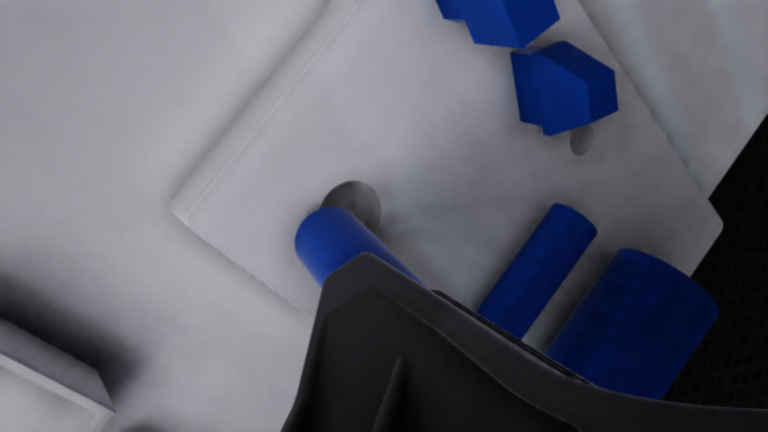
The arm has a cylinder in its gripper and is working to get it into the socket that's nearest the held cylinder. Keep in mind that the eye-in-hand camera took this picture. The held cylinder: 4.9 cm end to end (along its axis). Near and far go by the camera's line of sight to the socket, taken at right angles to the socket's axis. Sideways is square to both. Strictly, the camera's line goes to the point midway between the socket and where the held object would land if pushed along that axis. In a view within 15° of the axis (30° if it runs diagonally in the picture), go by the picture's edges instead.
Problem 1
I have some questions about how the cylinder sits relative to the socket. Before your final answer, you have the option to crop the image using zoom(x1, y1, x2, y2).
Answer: zoom(180, 100, 410, 330)
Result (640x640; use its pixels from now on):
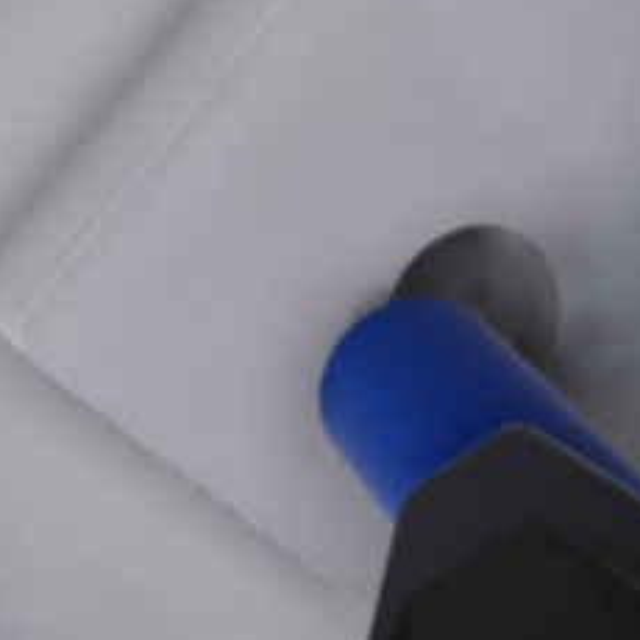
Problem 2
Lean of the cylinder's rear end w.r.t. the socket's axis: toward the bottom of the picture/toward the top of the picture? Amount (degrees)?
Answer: down, 8 degrees
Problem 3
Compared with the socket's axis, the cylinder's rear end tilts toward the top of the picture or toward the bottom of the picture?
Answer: down
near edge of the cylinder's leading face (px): [334, 342]
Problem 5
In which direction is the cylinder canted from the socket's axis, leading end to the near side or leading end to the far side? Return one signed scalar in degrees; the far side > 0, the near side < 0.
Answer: 3
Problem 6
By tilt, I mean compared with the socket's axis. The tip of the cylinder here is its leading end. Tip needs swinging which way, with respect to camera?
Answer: Toward the camera.
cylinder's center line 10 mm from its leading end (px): [453, 434]
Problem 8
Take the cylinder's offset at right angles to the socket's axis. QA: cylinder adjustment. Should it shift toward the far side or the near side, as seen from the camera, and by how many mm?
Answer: Far side, 5 mm
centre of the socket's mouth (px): [475, 323]
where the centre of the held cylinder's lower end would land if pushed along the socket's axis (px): [390, 373]
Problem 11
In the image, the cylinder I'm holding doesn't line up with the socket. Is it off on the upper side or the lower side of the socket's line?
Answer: lower
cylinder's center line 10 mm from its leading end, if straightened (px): [468, 421]
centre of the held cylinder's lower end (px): [410, 385]
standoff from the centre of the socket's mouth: 4 mm
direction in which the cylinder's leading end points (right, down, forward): [-0.39, -0.35, 0.85]
